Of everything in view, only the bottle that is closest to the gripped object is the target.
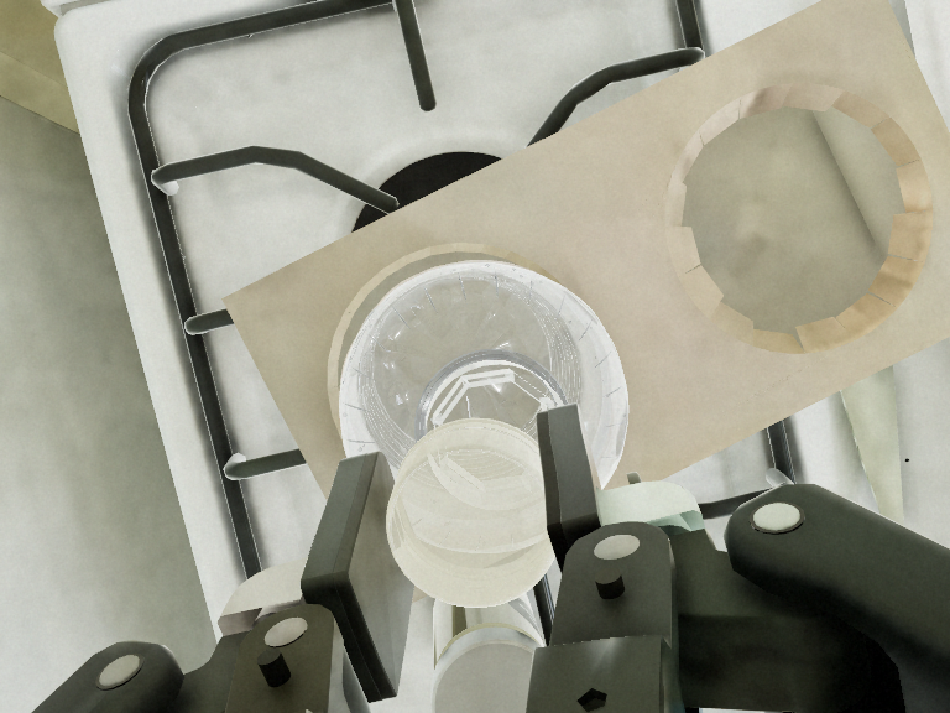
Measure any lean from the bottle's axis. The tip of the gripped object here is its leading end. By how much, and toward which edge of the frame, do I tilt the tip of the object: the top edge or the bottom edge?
9° toward the bottom edge

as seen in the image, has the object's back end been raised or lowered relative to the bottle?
it's been lowered.

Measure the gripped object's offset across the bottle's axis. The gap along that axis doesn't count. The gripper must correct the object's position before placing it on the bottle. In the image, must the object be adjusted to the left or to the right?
To the right

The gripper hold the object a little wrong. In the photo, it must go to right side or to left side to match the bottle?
Right side

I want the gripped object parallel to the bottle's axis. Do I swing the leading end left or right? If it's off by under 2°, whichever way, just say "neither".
Left

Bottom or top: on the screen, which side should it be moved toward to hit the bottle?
top

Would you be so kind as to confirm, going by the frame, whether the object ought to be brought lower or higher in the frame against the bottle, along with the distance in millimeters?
Higher, 10 mm

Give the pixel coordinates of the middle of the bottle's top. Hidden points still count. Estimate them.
(497, 436)

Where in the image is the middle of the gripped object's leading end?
(477, 498)

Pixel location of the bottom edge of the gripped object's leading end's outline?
(478, 576)

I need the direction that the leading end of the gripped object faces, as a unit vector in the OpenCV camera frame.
[0.06, -0.21, 0.98]

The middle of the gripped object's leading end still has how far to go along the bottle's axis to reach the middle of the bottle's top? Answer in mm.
Unclear from nearly end-on: probably 0 to 10 mm. A look from the side would settle it.

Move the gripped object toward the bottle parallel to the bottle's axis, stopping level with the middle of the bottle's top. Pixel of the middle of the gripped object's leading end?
(476, 493)

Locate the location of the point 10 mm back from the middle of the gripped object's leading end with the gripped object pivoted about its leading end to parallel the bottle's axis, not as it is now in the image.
(480, 512)
